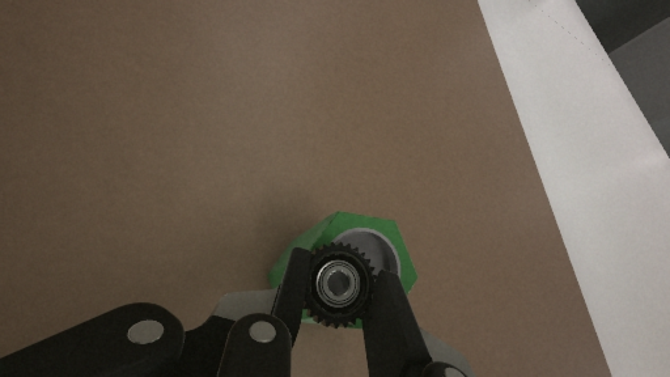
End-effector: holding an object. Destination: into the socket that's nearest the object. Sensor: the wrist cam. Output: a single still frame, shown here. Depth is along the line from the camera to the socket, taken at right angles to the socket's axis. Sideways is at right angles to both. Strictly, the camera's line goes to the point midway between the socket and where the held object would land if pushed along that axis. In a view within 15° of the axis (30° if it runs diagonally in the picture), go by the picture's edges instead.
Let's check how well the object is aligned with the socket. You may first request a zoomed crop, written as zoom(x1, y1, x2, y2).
zoom(210, 137, 450, 377)
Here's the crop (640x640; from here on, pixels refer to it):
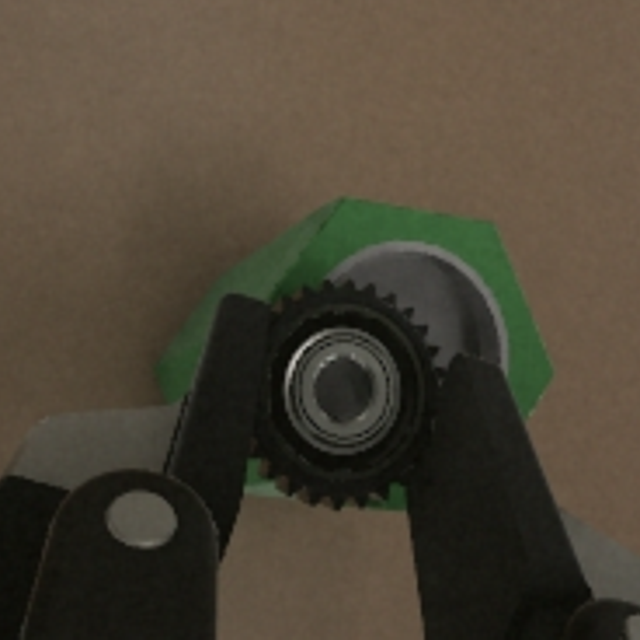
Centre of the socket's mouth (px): [406, 354]
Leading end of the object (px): [327, 393]
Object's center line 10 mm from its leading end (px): [341, 389]
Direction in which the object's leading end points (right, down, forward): [-0.20, 0.35, 0.92]
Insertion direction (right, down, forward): [-0.25, 0.18, 0.95]
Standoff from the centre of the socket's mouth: 2 mm
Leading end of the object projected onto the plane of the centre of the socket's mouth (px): [323, 390]

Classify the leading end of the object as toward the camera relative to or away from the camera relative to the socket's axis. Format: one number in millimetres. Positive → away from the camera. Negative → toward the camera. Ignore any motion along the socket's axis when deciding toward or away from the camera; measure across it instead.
-10

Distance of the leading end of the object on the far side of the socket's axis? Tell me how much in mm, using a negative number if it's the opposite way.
-10
